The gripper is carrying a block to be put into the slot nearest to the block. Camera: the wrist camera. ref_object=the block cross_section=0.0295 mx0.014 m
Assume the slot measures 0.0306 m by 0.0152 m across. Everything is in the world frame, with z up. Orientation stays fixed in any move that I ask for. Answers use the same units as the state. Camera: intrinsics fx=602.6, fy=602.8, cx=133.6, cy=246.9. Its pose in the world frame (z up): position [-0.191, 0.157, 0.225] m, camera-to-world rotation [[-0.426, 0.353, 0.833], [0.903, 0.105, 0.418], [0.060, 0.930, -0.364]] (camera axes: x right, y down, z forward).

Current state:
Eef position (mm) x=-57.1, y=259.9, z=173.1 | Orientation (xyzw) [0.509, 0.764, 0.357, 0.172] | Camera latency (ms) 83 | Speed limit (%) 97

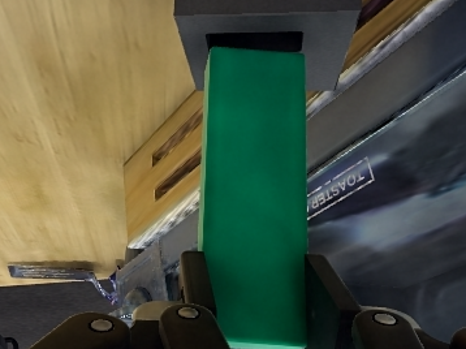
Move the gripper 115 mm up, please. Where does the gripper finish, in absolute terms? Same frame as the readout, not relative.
x=-57.1, y=259.9, z=288.1
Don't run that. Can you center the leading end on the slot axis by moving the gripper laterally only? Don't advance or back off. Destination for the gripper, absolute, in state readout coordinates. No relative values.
x=-54.0, y=261.9, z=172.1
